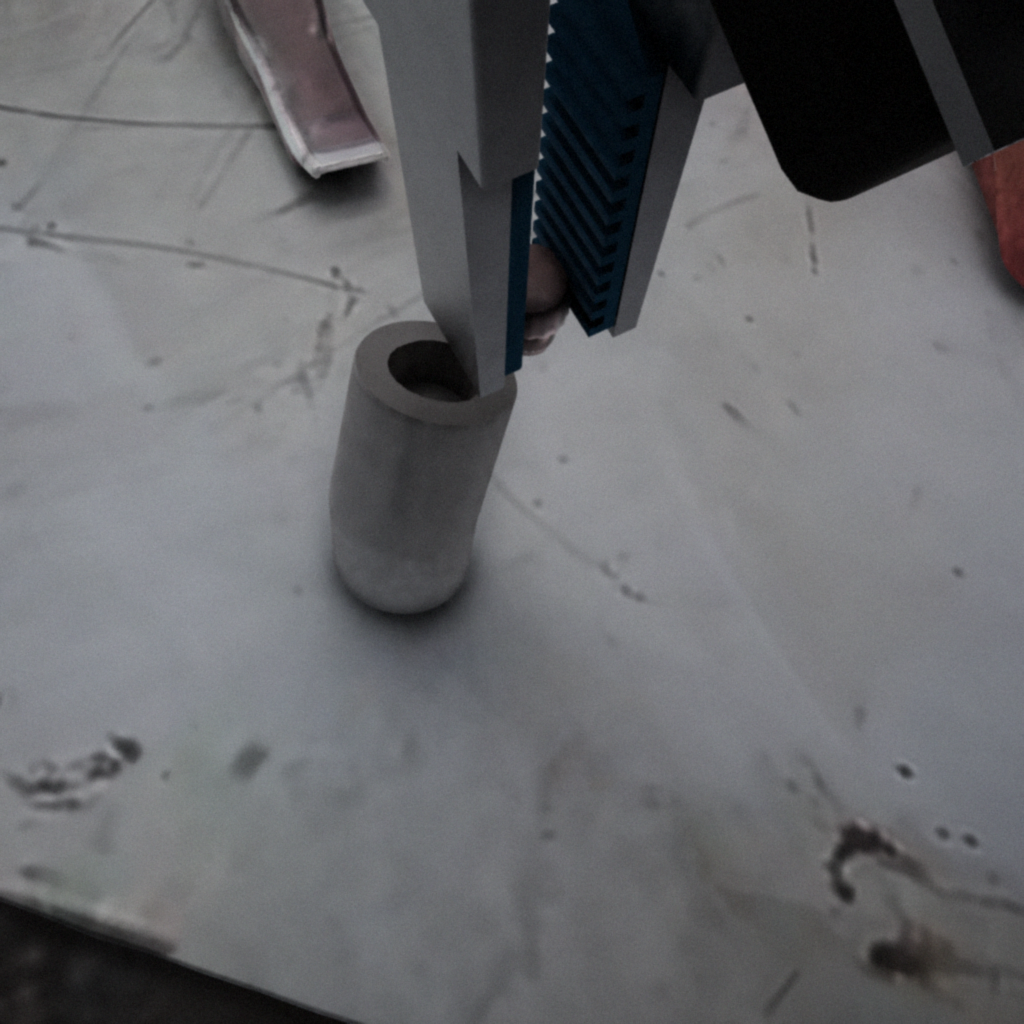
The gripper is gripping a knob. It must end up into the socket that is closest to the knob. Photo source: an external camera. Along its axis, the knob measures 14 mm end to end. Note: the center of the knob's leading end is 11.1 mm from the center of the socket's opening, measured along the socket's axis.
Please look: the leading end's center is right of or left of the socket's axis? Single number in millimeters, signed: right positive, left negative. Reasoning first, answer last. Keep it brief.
Leading end at [526, 335], socket at [437, 370]
Gap along the axis ≈ 11.1 mm
Pushed straight in, it lands at [507, 395]
Its miss has a component of 74.5 px right
Scale that way ≈ 6.79 px/mm
Offset = 74.5 / 6.79 = 11.0 mm
Answer: 11.0

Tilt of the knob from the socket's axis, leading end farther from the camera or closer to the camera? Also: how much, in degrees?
farther, 25 deg

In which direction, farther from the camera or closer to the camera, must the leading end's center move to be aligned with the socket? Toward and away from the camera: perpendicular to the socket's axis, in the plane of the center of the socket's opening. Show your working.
Leading end at [526, 335], socket at [437, 370]
Gap along the axis ≈ 11.1 mm
Pushed straight in, it lands at [507, 395]
Its miss has a component of 4.2 px closer to the camera
Scale that way ≈ 4.1 px/mm
Offset = 4.2 / 4.1 = 1.0 mm
Answer: farther
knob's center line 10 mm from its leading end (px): [529, 295]
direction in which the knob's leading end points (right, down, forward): [-0.03, 0.38, 0.92]
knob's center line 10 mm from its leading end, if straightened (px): [544, 275]
